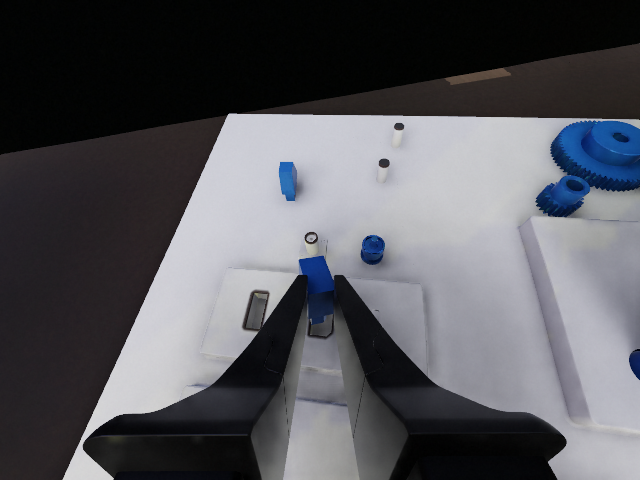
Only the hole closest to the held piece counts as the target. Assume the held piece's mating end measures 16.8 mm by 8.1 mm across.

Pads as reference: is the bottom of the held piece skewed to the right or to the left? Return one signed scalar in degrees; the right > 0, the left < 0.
0

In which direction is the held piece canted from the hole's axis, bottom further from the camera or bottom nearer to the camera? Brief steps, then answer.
If it were straight, the held piece would be seen about 17° from end-on
It's seen about 35° from end-on
Its top leans 35 - 17 = 18° further from the camera, so its bottom points nearer to the camera
=> nearer

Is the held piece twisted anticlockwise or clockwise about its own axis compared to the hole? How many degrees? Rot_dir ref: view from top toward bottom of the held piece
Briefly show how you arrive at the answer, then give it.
Across its bottom, its midline runs from (307, 310) to (323, 307)
Matched to the hole, that would run from (307, 308) to (323, 310)
So it's rolled about 21° anticlockwise
=> 21 degrees anticlockwise

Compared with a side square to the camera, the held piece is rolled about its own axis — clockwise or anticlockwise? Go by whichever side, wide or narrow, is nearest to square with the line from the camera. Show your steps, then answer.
Across its bottom, its midline runs from (307, 310) to (323, 307)
Square to the camera, that would run from (307, 308) to (323, 309)
So it's rolled about 15° anticlockwise
=> anticlockwise

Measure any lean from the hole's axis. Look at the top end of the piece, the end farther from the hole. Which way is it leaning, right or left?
Right

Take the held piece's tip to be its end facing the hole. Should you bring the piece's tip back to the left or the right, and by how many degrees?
The right, 10°

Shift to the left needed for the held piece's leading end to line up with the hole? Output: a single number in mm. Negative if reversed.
-2.3

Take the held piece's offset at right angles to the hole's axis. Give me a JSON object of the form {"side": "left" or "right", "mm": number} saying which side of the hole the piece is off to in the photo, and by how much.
{"side": "left", "mm": 2.3}
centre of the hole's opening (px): (322, 316)
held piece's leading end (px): (315, 309)
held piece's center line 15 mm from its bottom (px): (316, 289)
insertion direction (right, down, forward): [0.07, 0.50, 0.86]
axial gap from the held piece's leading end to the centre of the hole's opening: 13.9 mm
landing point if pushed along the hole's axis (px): (317, 316)
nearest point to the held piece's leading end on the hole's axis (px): (320, 309)
